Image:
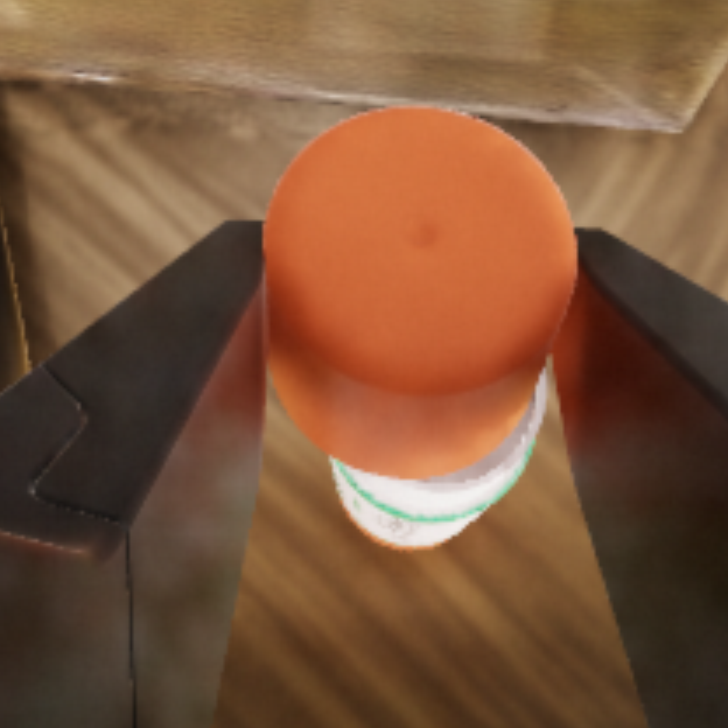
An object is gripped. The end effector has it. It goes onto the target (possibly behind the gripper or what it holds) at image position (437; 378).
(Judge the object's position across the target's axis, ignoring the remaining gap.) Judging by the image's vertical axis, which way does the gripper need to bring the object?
Down

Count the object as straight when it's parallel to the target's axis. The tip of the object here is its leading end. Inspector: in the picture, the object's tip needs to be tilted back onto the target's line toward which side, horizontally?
Right

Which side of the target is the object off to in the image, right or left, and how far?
Left, 4.2 mm

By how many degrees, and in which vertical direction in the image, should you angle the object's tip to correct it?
11° up
